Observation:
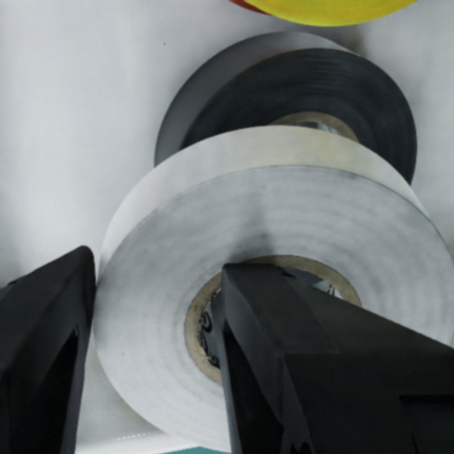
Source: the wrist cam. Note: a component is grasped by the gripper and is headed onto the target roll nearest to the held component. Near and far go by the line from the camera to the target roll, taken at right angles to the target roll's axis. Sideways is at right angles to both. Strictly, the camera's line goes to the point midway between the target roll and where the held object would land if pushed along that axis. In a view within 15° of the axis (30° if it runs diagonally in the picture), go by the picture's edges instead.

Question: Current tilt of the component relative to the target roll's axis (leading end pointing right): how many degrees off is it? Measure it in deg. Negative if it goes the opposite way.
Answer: +12
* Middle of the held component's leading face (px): [263, 279]
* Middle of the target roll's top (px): [297, 181]
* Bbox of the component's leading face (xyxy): [100, 125, 429, 399]
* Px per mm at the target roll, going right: 4.0
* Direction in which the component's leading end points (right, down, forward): [0.01, -0.55, 0.84]
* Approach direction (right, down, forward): [-0.22, -0.49, 0.84]
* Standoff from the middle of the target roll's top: 24.2 mm
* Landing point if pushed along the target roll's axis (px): [230, 232]
